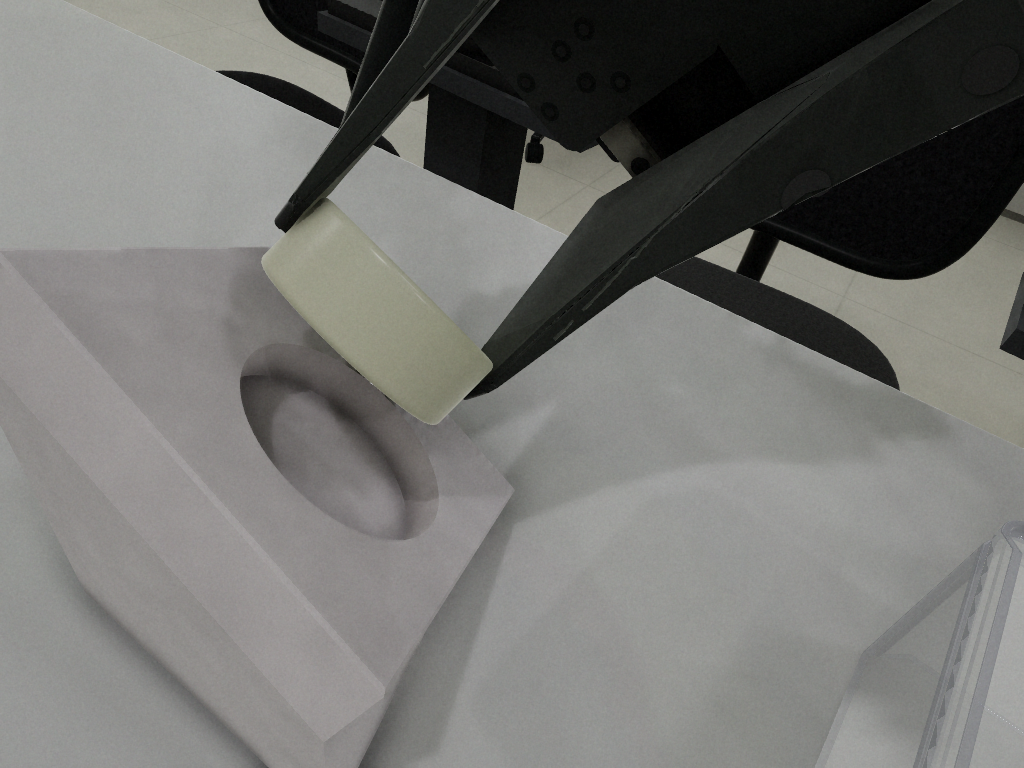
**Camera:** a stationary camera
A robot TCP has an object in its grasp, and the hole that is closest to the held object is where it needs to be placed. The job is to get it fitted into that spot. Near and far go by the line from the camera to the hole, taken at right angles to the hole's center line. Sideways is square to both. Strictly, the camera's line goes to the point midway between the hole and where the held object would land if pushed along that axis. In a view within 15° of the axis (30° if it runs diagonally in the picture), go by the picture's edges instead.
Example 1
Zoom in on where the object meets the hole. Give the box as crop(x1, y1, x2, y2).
crop(30, 150, 570, 690)
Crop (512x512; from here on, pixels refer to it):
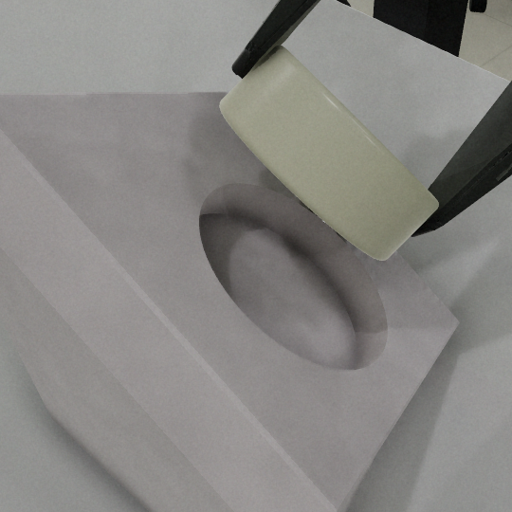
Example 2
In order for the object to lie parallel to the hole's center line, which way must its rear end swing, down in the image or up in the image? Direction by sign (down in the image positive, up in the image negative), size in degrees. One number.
1
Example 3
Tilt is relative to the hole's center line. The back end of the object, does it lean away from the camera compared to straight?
Yes
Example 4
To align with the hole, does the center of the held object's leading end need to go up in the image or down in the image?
down
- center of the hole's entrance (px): [302, 271]
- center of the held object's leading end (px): [304, 185]
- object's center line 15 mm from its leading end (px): [353, 135]
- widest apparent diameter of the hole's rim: 236 px
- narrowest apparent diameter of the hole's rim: 121 px
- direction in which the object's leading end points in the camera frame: [-0.71, 0.71, -0.01]
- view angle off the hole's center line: 60 deg
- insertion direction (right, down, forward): [-0.72, 0.63, 0.30]
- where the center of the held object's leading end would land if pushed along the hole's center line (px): [263, 226]
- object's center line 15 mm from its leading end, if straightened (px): [350, 138]
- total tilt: 18 deg
